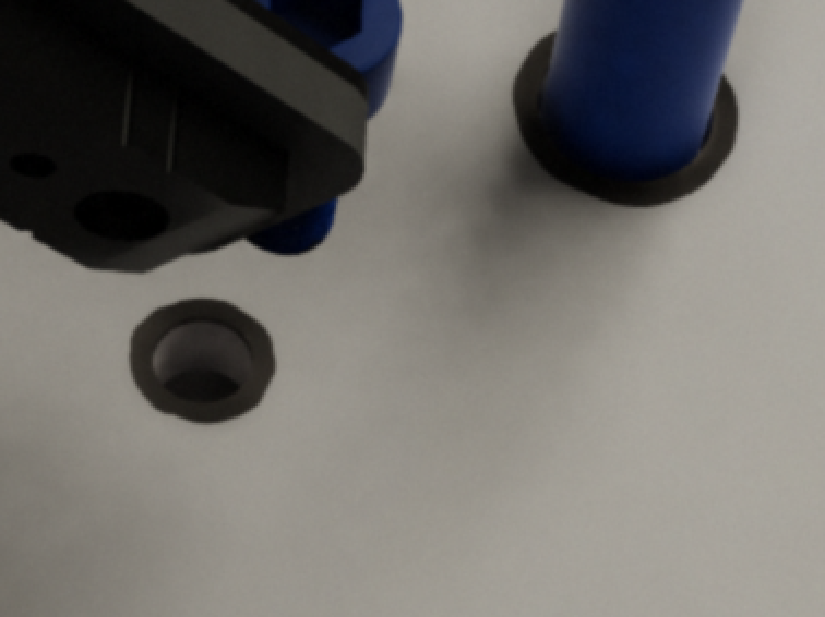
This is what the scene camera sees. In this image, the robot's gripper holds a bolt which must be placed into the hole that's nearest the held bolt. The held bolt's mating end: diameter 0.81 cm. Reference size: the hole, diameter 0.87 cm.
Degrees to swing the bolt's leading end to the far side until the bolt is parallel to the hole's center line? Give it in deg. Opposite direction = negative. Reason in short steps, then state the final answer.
If it were straight, the bolt would be seen about 32° from end-on
It's seen about 33° from end-on
Its top leans 33 - 32 = 1° to the far side, so its leading end points to the near side
=> 1
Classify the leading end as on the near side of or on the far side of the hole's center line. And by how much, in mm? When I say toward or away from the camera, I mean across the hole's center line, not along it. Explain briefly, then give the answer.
Leading end at (282,216), hole at (202,359)
Gap along the axis ≈ 29.5 mm
Pushed straight in, it lands at (269,389)
Its miss has a component of 26.1 px to the near side
Scale that way ≈ 9.82 px/mm
Offset = 26.1 / 9.82 = 2.7 mm
=> Near side, 2.7 mm
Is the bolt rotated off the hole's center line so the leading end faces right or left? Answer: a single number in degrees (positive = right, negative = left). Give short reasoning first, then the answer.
Leading end at (282,216)
20 mm back along its center line: (305,74)
If it were straight, that would be at (292,76)
The difference has a component of 12.1 px right
At about 13.52 px/mm, that's 12.1 / 13.52 = 0.9 mm
Its top leans asin(0.9 / 20) = 3° that way, so its leading end points left
=> -3
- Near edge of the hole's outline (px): (200,403)
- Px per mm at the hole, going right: 11.4
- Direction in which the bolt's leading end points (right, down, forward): [-0.22, 0.48, 0.85]
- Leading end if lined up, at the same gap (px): (208,183)
